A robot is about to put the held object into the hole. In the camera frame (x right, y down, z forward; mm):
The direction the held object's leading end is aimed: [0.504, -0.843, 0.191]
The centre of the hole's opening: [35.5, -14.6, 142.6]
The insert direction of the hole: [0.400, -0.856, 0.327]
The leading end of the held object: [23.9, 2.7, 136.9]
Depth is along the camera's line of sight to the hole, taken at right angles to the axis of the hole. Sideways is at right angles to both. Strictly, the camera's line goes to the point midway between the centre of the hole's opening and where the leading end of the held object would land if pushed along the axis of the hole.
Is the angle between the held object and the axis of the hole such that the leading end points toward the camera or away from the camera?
Toward
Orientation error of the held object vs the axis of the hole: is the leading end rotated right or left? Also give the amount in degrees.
7.1° right
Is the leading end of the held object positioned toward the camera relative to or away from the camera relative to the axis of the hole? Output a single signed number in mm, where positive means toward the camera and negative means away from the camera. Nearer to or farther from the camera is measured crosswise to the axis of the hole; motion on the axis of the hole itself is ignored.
-0.7
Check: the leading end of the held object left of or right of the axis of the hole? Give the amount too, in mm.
3.3 mm left
